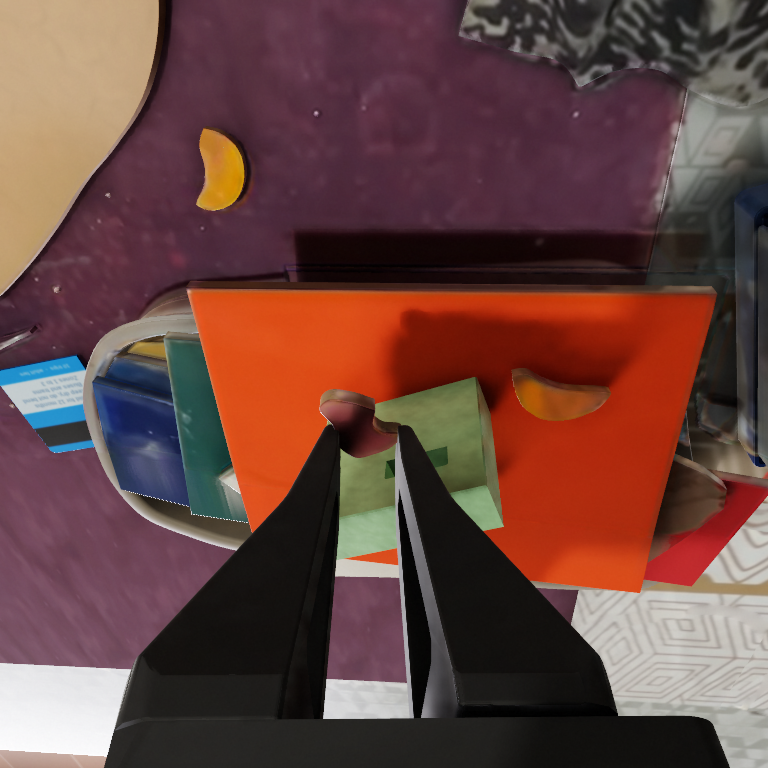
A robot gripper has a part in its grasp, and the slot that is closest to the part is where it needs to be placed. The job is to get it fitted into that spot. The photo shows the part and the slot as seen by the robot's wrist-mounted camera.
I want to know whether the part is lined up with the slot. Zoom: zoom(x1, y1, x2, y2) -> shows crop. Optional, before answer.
zoom(260, 390, 560, 690)
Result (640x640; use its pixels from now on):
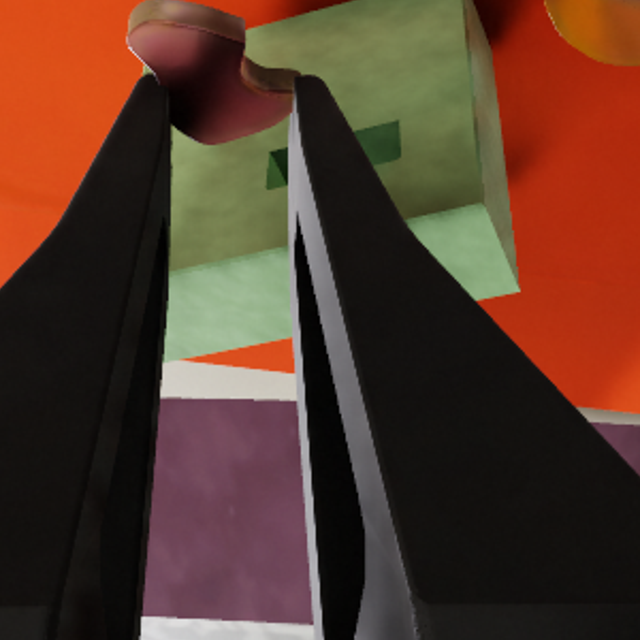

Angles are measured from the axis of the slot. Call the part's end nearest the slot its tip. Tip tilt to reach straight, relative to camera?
7° toward the camera.

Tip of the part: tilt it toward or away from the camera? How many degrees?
Toward, 7°

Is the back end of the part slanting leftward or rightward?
It slants leftward.

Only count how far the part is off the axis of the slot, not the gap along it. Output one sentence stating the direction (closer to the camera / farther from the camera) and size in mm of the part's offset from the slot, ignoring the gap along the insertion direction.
The part is 13 mm closer to the camera.
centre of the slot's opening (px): (332, 155)
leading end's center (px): (255, 122)
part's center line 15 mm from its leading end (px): (184, 45)
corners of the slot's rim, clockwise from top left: (268, 151), (400, 119), (401, 159), (265, 190)
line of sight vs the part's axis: 47°
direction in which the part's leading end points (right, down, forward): [0.49, 0.61, 0.63]
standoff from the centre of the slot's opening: 21 mm
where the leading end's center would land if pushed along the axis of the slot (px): (318, 243)
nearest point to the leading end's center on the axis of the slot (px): (274, 36)
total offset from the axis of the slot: 15 mm
